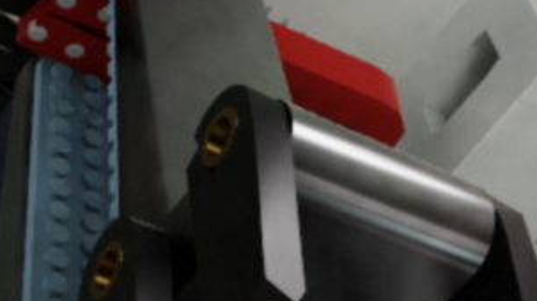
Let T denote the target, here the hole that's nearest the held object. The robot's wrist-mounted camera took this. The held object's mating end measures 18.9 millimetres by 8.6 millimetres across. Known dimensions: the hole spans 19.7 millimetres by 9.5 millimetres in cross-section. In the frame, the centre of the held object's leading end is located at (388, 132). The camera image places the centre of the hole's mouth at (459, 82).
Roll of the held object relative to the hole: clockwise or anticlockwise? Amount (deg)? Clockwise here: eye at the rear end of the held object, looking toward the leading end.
Clockwise, 12°
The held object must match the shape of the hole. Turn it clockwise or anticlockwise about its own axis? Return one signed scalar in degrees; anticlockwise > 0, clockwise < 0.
12
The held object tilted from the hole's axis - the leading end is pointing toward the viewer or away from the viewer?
Away
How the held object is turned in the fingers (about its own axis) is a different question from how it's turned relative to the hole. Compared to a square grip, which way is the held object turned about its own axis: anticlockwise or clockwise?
Clockwise
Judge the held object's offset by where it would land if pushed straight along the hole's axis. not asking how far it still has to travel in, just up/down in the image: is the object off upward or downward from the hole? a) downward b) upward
a
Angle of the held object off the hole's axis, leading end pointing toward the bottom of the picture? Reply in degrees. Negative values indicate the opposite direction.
-1
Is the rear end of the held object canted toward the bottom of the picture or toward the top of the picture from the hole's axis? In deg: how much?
Down, 1°
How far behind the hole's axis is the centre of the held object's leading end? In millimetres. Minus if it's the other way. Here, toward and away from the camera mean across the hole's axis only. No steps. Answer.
0
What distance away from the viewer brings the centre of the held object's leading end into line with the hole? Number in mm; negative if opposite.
0
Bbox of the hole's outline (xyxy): [419, 27, 501, 137]
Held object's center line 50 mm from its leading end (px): (142, 32)
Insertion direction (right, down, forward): [0.78, 0.42, 0.47]
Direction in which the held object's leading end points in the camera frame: [0.77, 0.40, 0.50]
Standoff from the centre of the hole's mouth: 9 mm
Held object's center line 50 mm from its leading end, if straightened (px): (141, 26)
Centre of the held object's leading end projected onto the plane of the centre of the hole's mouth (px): (429, 149)
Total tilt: 2°
